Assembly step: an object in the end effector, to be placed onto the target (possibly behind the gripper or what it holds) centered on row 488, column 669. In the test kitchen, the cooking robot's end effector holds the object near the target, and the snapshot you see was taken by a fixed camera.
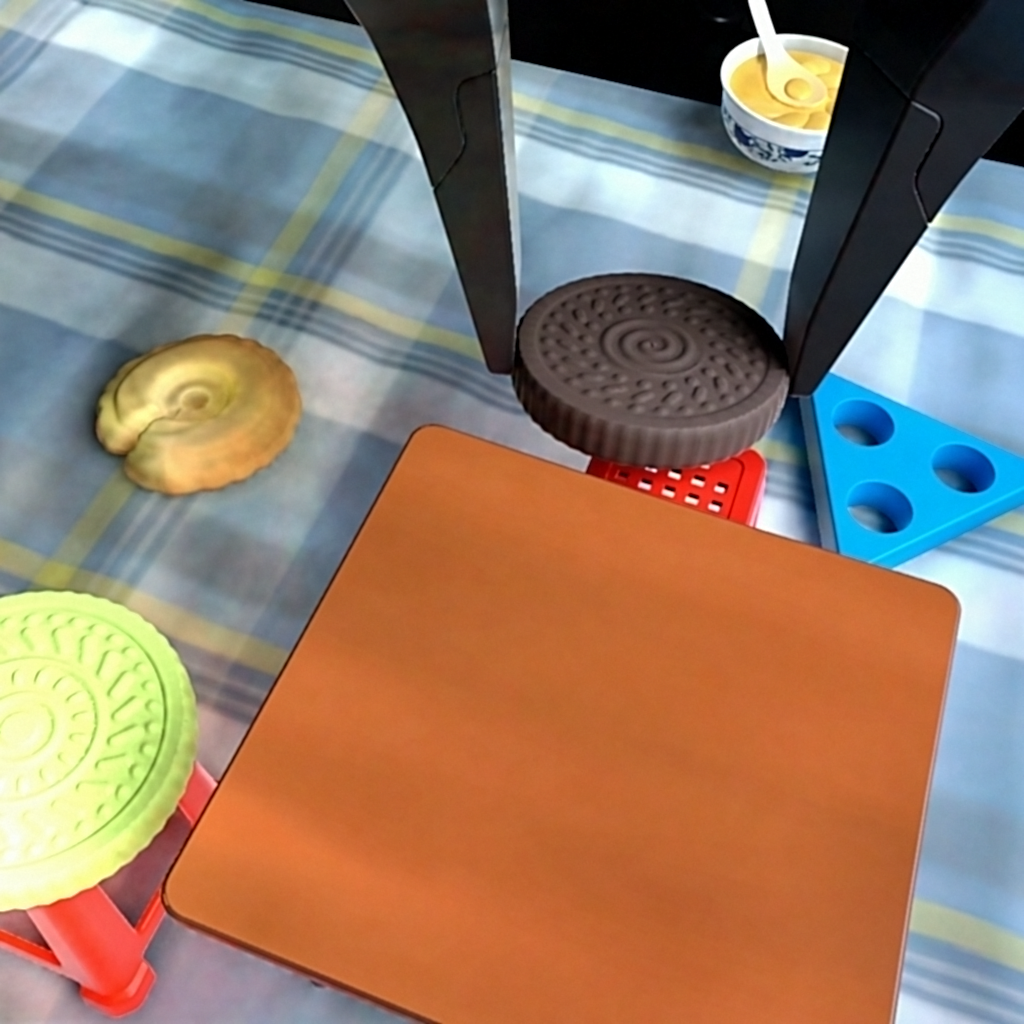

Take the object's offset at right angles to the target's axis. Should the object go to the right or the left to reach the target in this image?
The right
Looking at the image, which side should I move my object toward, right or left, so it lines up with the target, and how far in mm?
Right, 7.8 mm
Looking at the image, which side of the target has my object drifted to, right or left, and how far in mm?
Left, 7.8 mm
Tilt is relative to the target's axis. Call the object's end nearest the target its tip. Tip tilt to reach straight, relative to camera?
11° away from the camera.
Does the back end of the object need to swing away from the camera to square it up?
No
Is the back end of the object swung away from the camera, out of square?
Yes
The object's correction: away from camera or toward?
Toward the camera.
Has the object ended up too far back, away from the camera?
Yes
